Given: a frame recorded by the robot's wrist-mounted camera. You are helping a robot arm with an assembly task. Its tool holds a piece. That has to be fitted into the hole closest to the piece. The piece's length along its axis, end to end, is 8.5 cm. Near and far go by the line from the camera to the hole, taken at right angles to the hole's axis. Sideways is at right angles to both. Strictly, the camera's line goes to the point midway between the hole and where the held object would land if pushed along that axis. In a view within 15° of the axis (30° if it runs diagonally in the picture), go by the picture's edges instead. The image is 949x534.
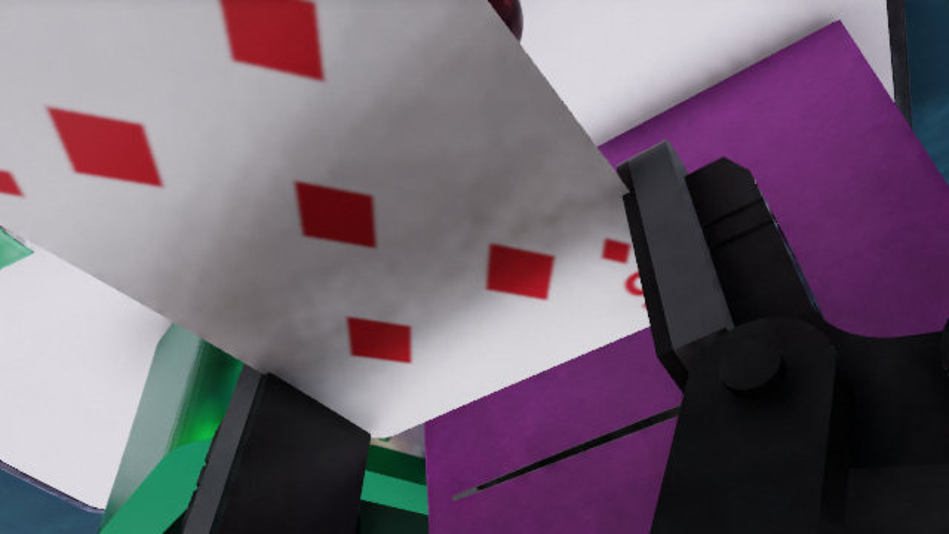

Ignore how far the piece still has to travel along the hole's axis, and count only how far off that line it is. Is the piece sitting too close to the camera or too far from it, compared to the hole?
Too close
